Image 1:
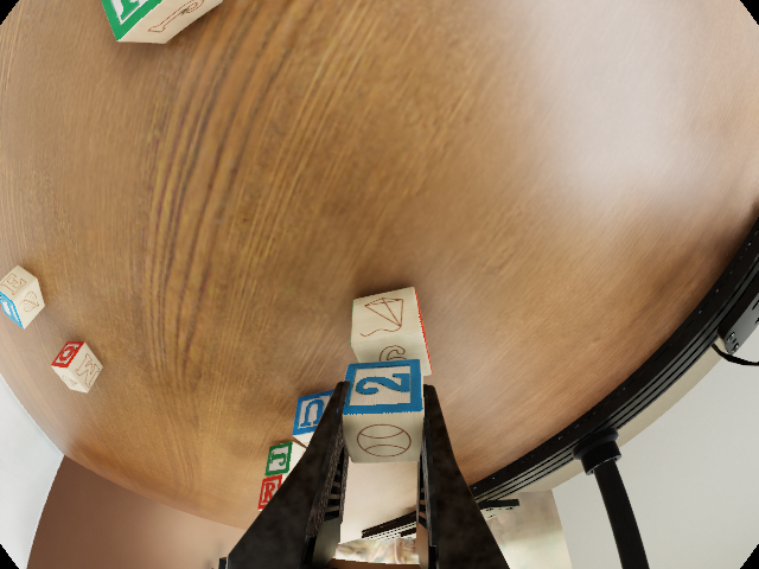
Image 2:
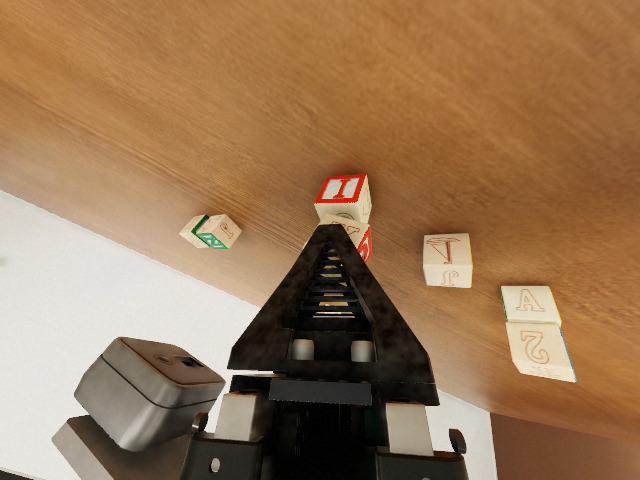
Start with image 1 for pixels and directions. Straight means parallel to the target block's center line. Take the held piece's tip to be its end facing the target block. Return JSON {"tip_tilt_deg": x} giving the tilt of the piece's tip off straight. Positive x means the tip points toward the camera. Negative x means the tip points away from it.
{"tip_tilt_deg": -13}

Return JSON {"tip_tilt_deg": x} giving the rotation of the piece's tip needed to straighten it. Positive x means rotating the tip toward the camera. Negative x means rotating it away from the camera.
{"tip_tilt_deg": 13}

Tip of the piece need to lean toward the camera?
Yes

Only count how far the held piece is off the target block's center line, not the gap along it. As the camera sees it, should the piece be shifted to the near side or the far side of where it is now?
the near side

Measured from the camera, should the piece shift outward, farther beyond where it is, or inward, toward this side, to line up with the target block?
Inward

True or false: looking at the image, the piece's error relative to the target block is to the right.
False

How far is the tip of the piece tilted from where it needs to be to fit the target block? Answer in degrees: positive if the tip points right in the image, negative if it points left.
+5°

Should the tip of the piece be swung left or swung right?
It should be swung left.

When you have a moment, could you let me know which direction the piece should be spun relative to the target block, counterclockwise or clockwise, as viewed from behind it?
Counterclockwise

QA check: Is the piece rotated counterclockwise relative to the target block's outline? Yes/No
No
